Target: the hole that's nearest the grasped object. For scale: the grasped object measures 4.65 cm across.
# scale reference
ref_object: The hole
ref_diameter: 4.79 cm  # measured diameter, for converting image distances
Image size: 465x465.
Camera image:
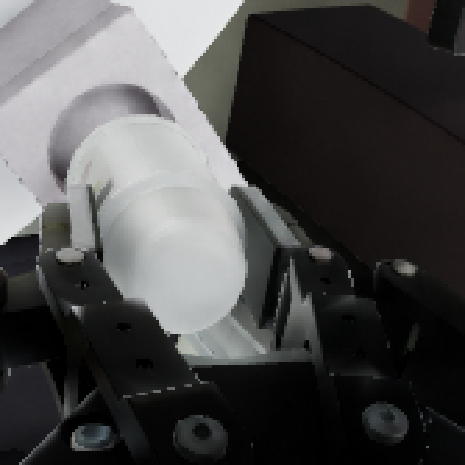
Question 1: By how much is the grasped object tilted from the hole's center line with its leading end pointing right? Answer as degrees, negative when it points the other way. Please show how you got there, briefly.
Leading end at [139, 186]
50 mm back along its center line: [170, 246]
If it were straight, that would be at [191, 252]
The difference has a component of 21.6 px left
At about 3.83 px/mm, that's 21.6 / 3.83 = 5.6 mm
Its back end leans asin(5.6 / 50) = 6° that way, so its leading end points right
Answer: 6

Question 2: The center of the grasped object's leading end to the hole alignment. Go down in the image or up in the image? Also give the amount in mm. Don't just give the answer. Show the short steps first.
Leading end at [139, 186], hole at [115, 150]
Gap along the axis ≈ 26.0 mm
Pushed straight in, it lands at [119, 162]
Its miss has a component of 12.7 px down in the image
Scale that way ≈ 2.73 px/mm
Offset = 12.7 / 2.73 = 4.7 mm
Answer: Up, 4.7 mm

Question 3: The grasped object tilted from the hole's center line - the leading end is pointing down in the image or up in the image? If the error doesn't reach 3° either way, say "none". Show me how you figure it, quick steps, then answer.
Leading end at [139, 186]
50 mm back along its center line: [170, 246]
If it were straight, that would be at [191, 252]
The difference has a component of 5.8 px up in the image
At about 3.73 px/mm, that's 5.8 / 3.73 = 1.6 mm
Its back end leans asin(1.6 / 50) = 2° that way, so its leading end points down in the image
Answer: none

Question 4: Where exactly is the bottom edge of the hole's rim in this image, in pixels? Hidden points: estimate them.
[113, 213]

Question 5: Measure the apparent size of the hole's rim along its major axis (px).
136 px

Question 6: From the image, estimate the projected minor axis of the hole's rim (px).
127 px

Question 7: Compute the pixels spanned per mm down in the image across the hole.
2.7

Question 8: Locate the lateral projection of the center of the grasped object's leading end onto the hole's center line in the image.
[135, 172]
